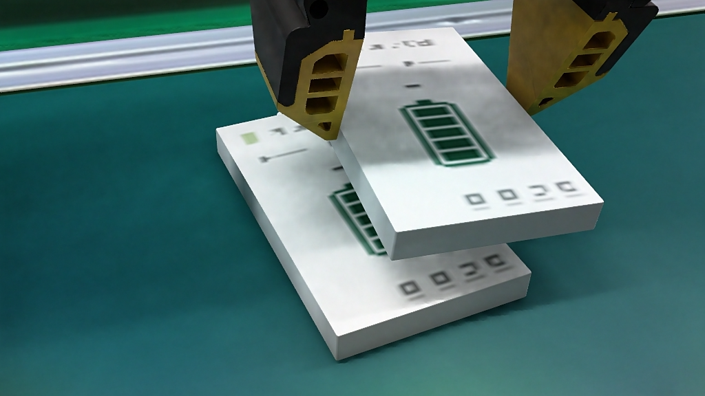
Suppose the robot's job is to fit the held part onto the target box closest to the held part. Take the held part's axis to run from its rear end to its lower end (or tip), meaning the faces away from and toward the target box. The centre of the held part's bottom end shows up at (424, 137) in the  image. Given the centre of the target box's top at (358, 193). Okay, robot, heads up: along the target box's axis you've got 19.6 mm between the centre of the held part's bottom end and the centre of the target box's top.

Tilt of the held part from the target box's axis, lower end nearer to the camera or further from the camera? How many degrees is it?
1° nearer

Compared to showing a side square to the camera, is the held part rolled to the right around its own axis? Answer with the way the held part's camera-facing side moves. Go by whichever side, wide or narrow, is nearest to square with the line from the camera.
yes

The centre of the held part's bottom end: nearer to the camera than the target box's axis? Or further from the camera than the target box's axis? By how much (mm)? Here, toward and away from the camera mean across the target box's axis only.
14.7 mm further

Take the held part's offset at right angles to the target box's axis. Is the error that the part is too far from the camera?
Yes

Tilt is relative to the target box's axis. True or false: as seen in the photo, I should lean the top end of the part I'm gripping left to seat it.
True

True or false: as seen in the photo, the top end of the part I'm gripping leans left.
False

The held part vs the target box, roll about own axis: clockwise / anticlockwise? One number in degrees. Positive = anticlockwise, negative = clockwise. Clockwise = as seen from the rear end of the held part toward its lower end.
-7

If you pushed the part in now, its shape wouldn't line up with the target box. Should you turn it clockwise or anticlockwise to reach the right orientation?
Turn it anticlockwise.
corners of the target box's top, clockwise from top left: (214, 127), (373, 93), (534, 272), (336, 337)
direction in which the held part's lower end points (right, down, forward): [-0.10, 0.78, 0.62]
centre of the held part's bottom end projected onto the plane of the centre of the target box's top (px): (420, 176)
